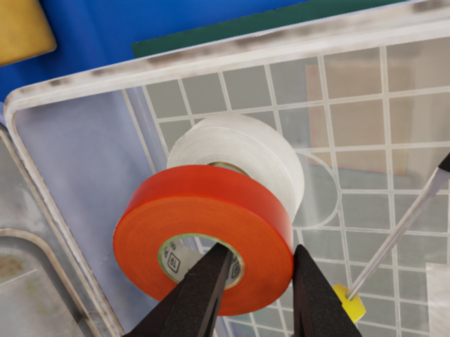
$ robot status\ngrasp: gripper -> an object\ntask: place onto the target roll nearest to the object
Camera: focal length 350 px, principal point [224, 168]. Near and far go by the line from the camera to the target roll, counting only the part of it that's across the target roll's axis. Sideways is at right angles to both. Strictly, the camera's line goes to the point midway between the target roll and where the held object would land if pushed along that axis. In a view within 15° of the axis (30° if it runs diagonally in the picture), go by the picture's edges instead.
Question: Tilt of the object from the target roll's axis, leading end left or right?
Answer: Left
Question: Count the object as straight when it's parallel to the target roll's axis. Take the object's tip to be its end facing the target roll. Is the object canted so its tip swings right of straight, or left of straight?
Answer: Left
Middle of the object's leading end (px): [208, 231]
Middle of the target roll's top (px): [226, 191]
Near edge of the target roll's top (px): [262, 142]
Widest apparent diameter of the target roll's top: 142 px
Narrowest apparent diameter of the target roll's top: 106 px
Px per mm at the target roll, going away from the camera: 1.4
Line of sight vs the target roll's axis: 41.6°
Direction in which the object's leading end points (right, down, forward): [0.14, -0.58, 0.80]
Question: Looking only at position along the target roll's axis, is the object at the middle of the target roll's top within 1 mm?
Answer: No
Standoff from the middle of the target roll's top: 0.0303 m
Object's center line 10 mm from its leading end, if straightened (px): [198, 245]
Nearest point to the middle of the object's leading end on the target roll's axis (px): [200, 227]
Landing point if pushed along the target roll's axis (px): [234, 195]
